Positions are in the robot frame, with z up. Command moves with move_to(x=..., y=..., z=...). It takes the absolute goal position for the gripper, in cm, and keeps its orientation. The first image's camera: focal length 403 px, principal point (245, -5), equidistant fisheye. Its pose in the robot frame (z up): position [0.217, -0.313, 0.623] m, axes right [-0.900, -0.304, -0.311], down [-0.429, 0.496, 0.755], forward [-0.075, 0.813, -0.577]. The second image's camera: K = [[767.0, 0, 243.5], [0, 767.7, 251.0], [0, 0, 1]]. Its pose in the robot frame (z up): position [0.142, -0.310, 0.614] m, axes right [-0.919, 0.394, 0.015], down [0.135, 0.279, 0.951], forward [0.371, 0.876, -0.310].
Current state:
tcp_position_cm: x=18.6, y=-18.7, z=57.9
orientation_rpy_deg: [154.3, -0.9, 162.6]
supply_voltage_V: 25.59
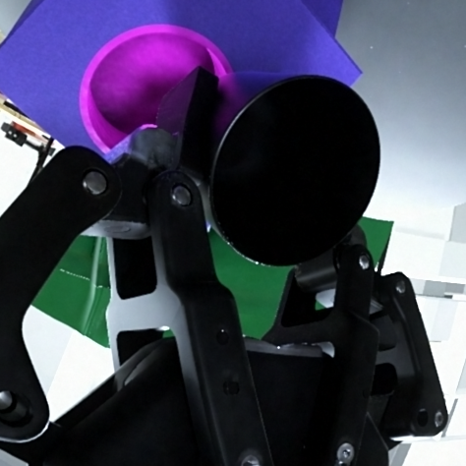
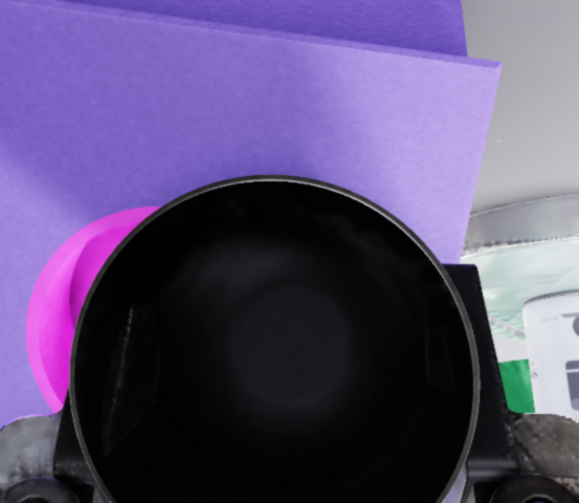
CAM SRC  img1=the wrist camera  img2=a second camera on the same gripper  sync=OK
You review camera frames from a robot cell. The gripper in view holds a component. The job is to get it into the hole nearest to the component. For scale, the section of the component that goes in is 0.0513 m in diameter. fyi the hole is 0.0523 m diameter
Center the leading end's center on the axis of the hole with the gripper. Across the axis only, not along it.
move_to(x=21.1, y=-19.4, z=58.1)

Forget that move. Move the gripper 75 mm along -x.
move_to(x=11.1, y=-18.7, z=57.9)
